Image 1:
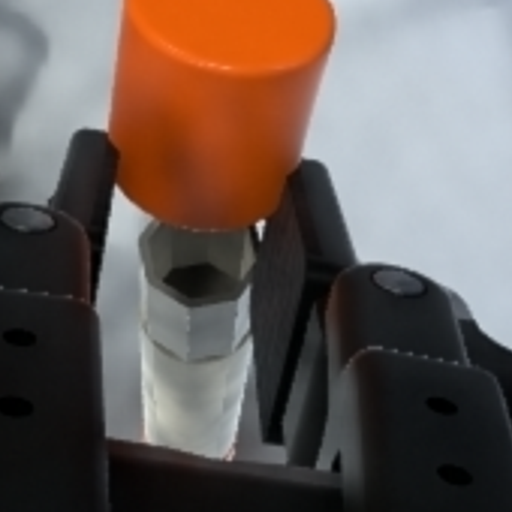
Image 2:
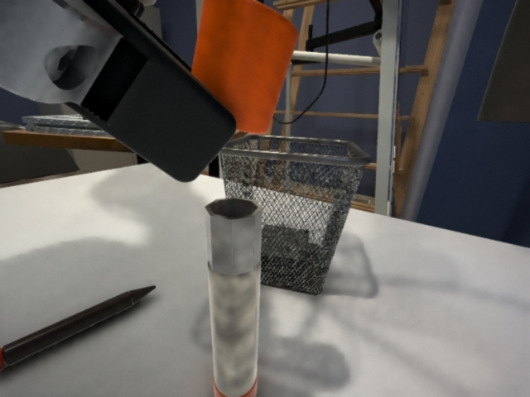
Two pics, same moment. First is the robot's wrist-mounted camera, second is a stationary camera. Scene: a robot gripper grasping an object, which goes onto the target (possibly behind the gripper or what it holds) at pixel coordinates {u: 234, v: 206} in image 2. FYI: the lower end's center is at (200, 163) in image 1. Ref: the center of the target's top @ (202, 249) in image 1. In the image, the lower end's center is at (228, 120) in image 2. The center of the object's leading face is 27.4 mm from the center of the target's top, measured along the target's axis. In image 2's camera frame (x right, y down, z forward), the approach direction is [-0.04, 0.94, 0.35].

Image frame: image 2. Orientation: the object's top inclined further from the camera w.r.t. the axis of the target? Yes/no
No

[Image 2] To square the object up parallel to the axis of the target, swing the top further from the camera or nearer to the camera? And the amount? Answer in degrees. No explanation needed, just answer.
6° further

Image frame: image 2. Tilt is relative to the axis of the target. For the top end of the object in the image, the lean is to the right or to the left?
right

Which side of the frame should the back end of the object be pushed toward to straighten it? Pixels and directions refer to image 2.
Left

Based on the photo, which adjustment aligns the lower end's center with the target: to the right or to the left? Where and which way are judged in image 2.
Right

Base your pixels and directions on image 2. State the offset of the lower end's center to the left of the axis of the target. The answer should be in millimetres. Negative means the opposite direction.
1.6

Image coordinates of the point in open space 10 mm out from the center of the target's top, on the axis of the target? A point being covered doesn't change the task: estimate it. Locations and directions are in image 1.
(203, 217)

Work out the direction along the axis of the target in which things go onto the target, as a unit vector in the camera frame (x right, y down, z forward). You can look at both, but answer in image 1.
[0.08, 0.46, 0.88]

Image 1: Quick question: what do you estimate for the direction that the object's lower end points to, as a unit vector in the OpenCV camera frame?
[-0.06, 0.66, 0.75]

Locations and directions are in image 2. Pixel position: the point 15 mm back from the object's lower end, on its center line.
(241, 65)

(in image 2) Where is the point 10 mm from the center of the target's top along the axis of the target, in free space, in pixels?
(233, 178)

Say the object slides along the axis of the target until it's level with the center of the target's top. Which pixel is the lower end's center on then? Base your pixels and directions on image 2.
(229, 206)

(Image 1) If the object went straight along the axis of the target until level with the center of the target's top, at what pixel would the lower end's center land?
(197, 259)
